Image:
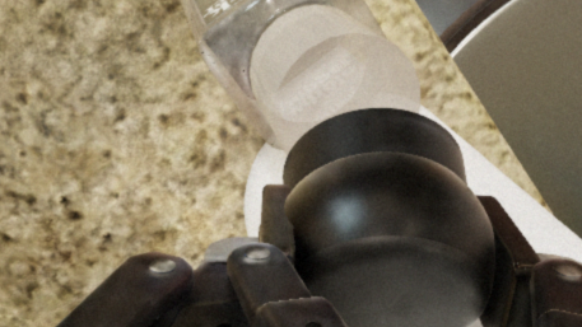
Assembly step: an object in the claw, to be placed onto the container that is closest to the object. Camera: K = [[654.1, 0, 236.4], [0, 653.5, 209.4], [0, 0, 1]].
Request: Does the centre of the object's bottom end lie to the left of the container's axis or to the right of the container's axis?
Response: Right
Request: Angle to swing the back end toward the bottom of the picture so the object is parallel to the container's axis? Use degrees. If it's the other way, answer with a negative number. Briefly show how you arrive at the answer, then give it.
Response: Leading end at (371, 175)
30 mm back along its center line: (379, 264)
If it were straight, that would be at (413, 229)
The difference has a component of 39.7 px toward the bottom of the picture
At about 3.7 px/mm, that's 39.7 / 3.7 = 10.7 mm
Its back end leans asin(10.7 / 30) = 21° that way, so its leading end points toward the top of the picture
Answer: -21
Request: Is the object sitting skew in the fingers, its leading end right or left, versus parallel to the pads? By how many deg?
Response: 0°
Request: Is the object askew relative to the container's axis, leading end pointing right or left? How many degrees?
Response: 12° right
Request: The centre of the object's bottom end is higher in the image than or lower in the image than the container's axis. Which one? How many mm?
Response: 14.8 mm lower
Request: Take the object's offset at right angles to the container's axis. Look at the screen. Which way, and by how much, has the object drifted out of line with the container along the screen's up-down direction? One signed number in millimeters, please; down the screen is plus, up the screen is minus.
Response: +14.8 mm
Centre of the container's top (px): (347, 109)
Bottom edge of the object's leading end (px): (361, 232)
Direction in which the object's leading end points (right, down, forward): [0.07, -0.75, 0.66]
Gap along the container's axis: 12.3 mm
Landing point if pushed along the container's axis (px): (357, 158)
